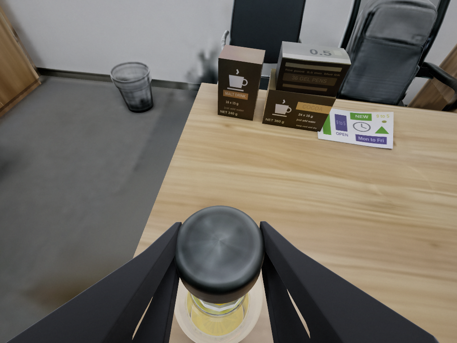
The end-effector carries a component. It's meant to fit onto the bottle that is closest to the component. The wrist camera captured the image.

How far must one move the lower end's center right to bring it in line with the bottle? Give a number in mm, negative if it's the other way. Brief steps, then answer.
Lower end at (219, 257), bottle at (220, 275)
Gap along the axis ≈ 35.6 mm
Pushed straight on, it lands at (218, 275)
Its miss has a component of 1.4 px left
Scale that way ≈ 1.6 px/mm
Offset = 1.4 / 1.6 = 0.9 mm
=> 0.9
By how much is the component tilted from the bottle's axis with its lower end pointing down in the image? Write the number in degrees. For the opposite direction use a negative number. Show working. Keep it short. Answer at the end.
Lower end at (219, 257)
10 mm back along its center line: (219, 248)
If it were straight, that would be at (220, 250)
The difference has a component of 2.0 px up in the image
At about 2.14 px/mm, that's 2.0 / 2.14 = 0.9 mm
Its back end leans asin(0.9 / 10) = 5° that way, so its lower end points down in the image
=> 5
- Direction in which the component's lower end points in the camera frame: [-0.02, 0.69, 0.73]
